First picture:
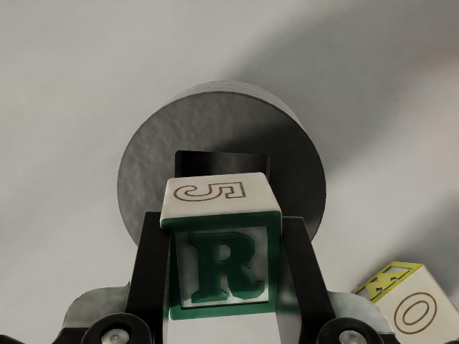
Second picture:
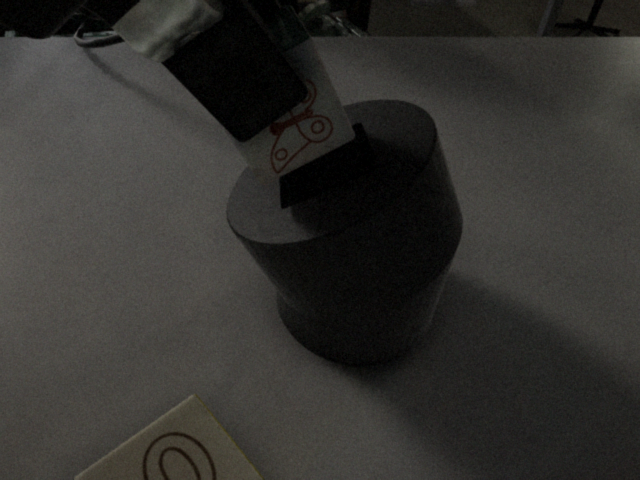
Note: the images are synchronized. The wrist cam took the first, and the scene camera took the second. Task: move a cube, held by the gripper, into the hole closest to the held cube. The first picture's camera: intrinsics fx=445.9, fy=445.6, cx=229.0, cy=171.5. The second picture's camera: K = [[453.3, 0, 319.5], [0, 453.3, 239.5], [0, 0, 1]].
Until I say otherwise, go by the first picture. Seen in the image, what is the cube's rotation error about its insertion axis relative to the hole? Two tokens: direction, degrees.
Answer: anticlockwise 5.4

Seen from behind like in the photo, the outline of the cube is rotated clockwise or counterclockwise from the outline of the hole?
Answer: counterclockwise

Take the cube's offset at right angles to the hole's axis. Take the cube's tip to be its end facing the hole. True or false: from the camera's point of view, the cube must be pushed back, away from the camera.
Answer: False

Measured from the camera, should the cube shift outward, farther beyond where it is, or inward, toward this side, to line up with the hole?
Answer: Inward

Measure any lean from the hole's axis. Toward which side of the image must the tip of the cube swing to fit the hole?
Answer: Right

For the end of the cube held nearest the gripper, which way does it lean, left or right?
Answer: right

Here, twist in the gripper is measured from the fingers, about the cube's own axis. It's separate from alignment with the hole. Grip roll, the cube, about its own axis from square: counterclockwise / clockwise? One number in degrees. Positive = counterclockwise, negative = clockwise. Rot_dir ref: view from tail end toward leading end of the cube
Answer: +6.2
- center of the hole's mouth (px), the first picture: (220, 197)
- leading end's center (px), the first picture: (218, 218)
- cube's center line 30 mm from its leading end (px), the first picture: (222, 266)
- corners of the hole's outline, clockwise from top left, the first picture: (174, 150), (270, 155), (264, 241), (173, 236)
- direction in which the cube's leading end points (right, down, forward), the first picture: [-0.06, -0.31, 0.95]
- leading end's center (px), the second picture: (299, 137)
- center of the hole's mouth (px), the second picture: (323, 162)
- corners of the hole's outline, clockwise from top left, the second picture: (278, 158), (361, 121), (379, 168), (280, 210)
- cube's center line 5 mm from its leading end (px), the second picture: (291, 124)
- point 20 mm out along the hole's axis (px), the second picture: (296, 108)
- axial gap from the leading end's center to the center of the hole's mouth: 11 mm
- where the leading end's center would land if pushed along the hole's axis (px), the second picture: (314, 167)
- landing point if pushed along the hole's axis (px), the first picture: (220, 205)
